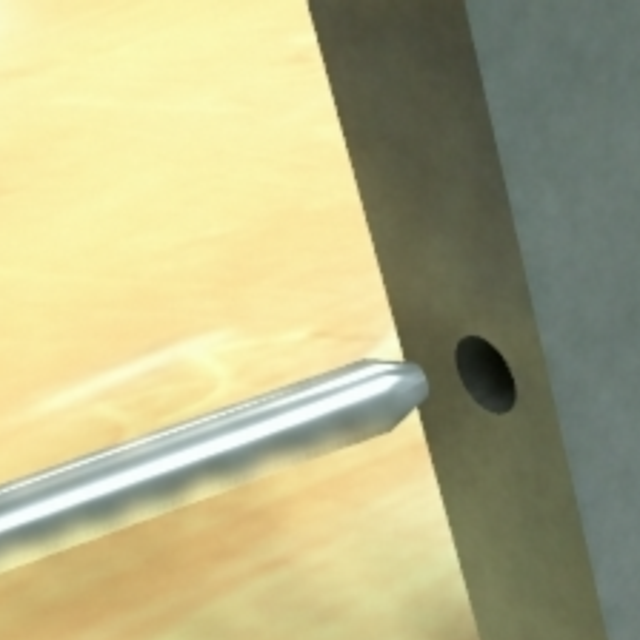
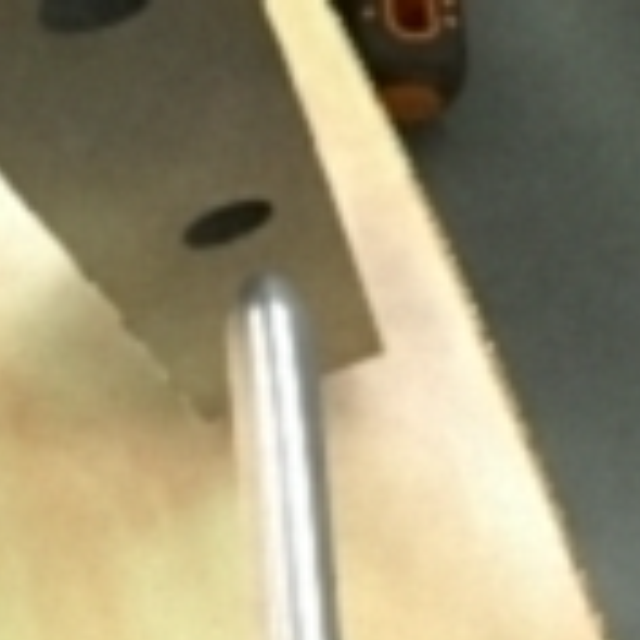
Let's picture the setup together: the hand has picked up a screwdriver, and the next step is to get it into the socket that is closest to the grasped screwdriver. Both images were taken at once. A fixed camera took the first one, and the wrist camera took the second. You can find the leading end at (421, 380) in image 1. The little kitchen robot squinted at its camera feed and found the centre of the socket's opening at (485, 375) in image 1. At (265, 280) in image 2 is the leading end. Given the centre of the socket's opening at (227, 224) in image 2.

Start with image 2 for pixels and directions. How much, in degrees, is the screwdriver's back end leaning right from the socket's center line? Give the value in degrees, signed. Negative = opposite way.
-19
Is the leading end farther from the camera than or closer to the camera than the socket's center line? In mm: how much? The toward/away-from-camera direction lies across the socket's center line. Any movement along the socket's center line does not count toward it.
Closer, 3 mm
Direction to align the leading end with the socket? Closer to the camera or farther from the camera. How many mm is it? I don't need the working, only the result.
Farther, 3 mm
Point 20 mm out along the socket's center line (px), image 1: (305, 480)
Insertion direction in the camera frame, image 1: [0.71, -0.48, 0.51]
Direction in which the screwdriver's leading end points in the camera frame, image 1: [0.90, -0.35, 0.28]
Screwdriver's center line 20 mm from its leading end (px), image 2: (285, 517)
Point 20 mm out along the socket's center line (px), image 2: (333, 432)
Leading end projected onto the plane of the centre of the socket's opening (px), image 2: (228, 208)
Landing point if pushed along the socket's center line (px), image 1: (482, 345)
